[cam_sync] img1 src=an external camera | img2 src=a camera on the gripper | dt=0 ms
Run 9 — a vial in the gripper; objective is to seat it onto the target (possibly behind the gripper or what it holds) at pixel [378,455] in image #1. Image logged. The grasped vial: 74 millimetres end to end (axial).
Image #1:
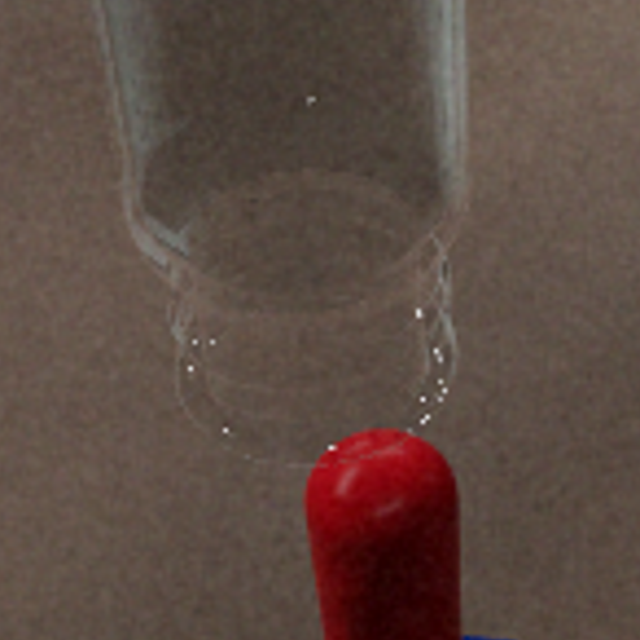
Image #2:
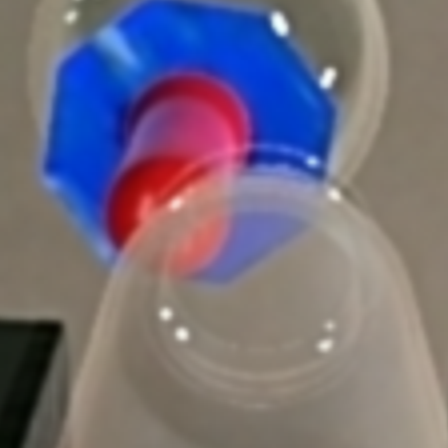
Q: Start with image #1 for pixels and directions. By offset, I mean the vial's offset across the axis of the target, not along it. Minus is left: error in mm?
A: -4.3 mm
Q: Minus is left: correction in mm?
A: 4.3 mm
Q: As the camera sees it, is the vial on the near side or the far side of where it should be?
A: the far side
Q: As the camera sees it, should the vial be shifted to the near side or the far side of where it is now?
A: the near side
